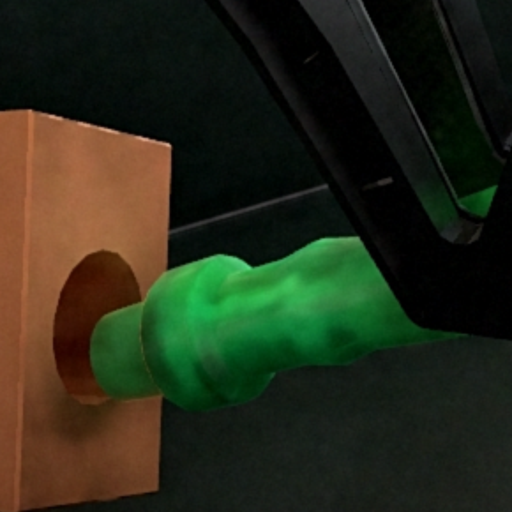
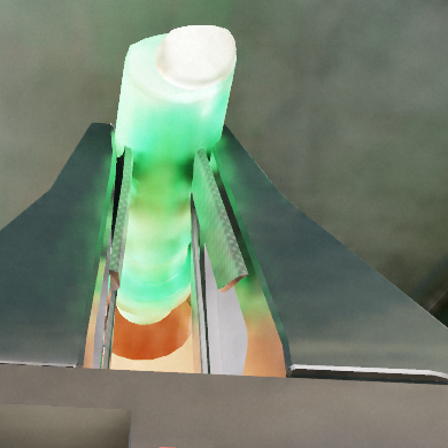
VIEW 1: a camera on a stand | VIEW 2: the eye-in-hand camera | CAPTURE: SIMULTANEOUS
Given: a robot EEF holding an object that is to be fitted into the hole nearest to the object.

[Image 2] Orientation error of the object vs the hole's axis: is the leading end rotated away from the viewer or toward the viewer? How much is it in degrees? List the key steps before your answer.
If it were straight, the object would be seen about 38° from end-on
It's seen about 22° from end-on
Its rear end leans 38 - 22 = 16° toward the viewer, so its leading end points away from the viewer
Final answer: 16° away
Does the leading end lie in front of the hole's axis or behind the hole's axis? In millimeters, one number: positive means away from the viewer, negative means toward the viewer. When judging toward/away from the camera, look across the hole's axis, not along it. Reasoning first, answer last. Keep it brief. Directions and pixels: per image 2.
Image 2: leading end at (145, 299), hole at (143, 320)
Image 1: leading end at (117, 357), hole at (99, 327)
Let g be the gap along the axis, d the offset away from image 2's camera, and s the offset to the right in image 2
s ≈ -0.1 mm
In image 2 it looks 4.4 mm out along the axis: 0.6 g + 0.8 d = 4.4
In image 1 it looks 3.9 mm across the axis (down is positive): 0.89 d + 0.46 s = 3.9
Solving: g = 1.4 mm, d = 4.4 mm
Final answer: 4.4
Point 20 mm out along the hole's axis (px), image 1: (230, 332)
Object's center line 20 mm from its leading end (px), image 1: (233, 325)
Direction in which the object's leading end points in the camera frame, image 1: [-0.76, 0.20, 0.62]
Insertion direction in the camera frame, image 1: [-0.86, -0.04, 0.52]
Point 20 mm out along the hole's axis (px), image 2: (150, 257)
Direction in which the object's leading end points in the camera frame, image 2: [-0.06, 0.49, 0.87]
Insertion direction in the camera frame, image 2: [-0.07, 0.71, 0.70]
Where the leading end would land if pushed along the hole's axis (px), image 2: (145, 303)
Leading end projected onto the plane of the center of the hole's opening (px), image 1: (108, 357)
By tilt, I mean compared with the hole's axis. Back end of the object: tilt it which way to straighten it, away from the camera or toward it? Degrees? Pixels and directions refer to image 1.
Away from the camera, 9°
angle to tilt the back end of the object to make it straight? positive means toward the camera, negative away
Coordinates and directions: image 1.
-9°
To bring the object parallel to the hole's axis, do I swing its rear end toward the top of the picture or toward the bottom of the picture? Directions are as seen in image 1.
Down
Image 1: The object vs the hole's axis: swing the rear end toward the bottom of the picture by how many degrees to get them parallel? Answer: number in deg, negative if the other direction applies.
14
